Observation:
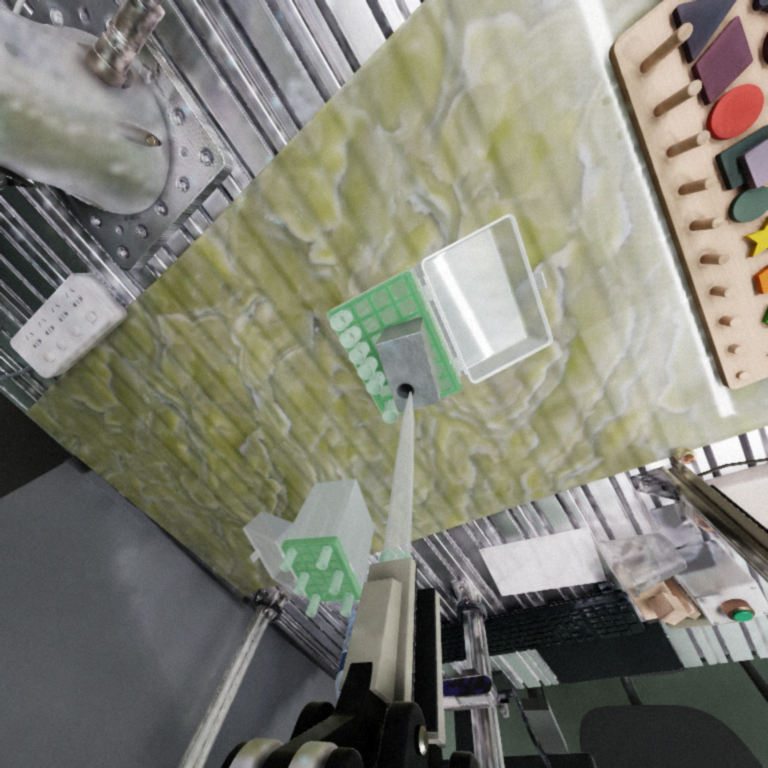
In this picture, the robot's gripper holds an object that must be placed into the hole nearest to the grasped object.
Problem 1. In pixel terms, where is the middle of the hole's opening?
[405, 391]

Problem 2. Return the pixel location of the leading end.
[410, 392]

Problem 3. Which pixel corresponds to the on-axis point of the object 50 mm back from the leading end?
[407, 434]

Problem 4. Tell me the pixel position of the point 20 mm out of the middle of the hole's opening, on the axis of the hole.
[403, 402]

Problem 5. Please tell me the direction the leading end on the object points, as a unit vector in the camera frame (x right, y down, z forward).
[0.12, -0.50, 0.86]

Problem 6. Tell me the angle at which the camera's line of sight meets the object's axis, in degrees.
32°

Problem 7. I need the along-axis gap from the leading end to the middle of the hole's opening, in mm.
2 mm

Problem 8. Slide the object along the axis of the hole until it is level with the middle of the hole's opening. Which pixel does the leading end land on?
[410, 391]

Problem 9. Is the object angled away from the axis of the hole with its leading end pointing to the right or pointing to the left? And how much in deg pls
left, 2°

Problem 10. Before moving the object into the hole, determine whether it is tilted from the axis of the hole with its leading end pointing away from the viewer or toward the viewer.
toward

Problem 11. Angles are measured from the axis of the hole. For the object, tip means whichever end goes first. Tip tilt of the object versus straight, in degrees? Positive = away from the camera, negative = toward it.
-6°

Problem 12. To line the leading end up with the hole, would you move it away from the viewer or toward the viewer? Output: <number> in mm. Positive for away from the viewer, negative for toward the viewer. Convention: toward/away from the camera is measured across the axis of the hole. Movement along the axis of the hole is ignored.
+1

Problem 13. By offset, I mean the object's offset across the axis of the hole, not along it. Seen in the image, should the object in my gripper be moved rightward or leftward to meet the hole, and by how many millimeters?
Leftward, 4 mm

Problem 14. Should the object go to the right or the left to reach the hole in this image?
The left

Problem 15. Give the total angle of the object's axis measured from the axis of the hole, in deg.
7°
